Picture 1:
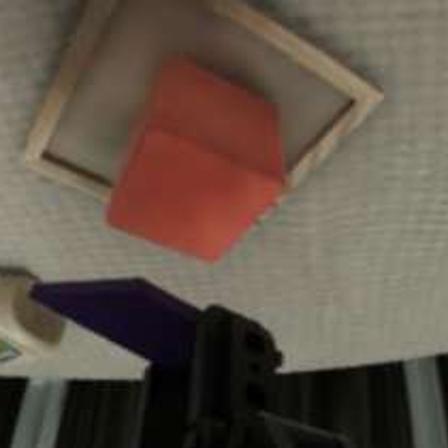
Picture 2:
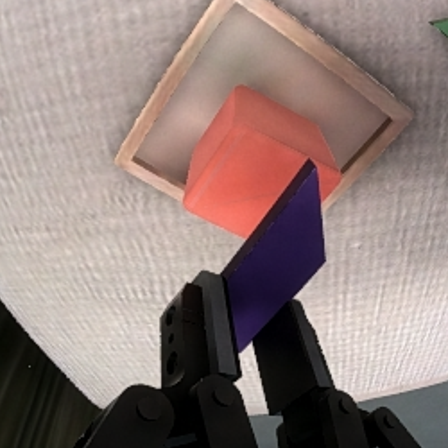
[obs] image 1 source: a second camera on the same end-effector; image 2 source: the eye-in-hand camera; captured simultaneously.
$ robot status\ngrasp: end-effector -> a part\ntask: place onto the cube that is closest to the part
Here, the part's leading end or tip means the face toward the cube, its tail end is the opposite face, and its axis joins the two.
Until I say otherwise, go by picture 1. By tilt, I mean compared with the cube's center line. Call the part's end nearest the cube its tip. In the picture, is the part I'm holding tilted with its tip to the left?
No

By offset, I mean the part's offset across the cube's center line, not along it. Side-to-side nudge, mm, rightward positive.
6 mm

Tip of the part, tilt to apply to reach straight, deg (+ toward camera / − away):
10°

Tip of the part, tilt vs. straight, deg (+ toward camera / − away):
-10°

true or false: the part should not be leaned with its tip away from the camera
true
